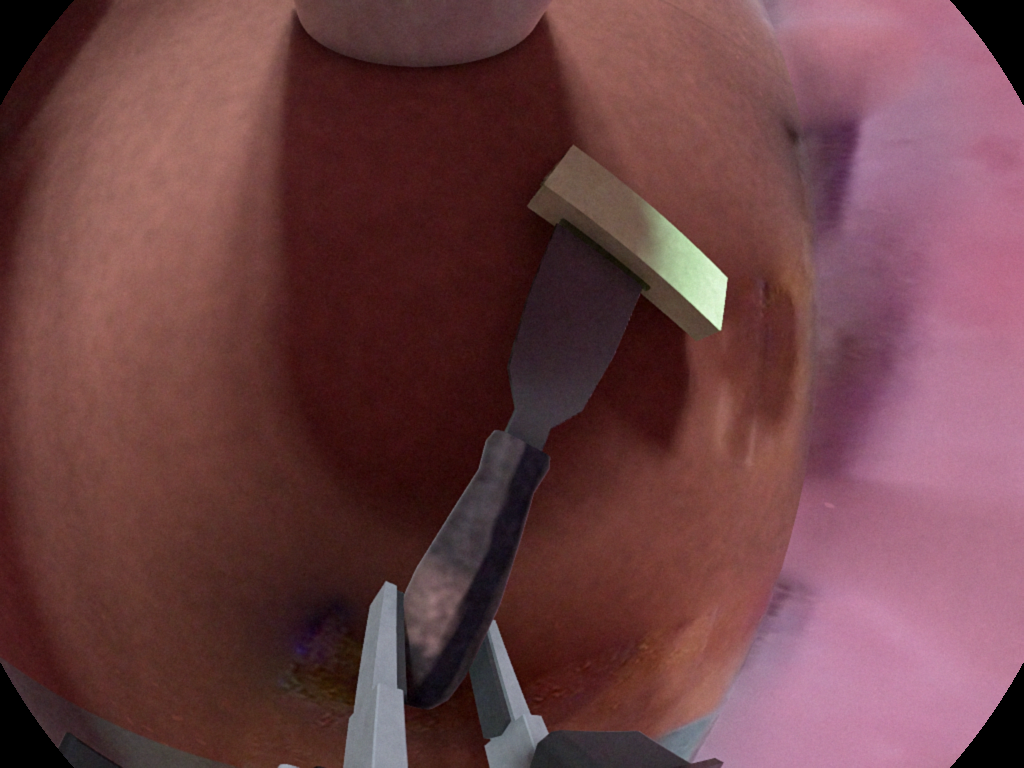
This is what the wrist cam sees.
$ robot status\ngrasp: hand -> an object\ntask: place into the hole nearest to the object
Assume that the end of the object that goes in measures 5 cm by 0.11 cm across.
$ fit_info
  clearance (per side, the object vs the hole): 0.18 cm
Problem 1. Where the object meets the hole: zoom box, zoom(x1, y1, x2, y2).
zoom(330, 150, 840, 660)
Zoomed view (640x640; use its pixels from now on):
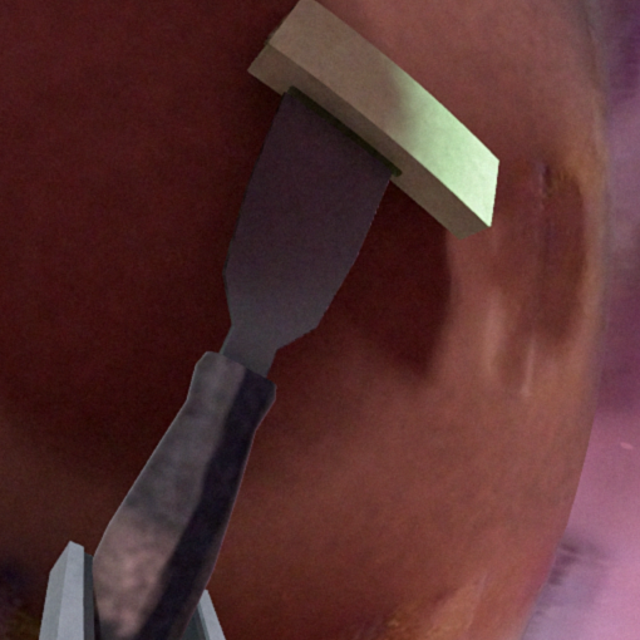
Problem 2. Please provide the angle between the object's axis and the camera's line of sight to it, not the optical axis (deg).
49°
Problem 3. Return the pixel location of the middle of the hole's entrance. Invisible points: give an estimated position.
(347, 132)
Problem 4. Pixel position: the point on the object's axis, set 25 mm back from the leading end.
(319, 185)
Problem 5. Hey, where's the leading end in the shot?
(340, 132)
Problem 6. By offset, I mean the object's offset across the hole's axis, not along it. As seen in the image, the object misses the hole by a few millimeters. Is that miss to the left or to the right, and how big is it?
To the left, 2.0 mm
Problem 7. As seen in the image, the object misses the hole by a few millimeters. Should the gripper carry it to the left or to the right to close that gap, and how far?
To the right, 2.0 mm
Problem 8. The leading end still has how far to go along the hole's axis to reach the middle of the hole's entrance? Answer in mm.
4.8 mm
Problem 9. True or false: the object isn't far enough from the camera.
True
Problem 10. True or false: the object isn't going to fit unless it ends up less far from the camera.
False
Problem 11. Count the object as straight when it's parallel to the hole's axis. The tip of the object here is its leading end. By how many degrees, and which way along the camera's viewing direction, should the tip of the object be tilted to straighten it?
5° away from the camera
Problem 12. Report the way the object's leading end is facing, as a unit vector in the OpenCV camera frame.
[0.40, -0.86, 0.33]
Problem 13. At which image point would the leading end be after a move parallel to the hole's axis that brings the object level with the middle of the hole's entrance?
(344, 124)
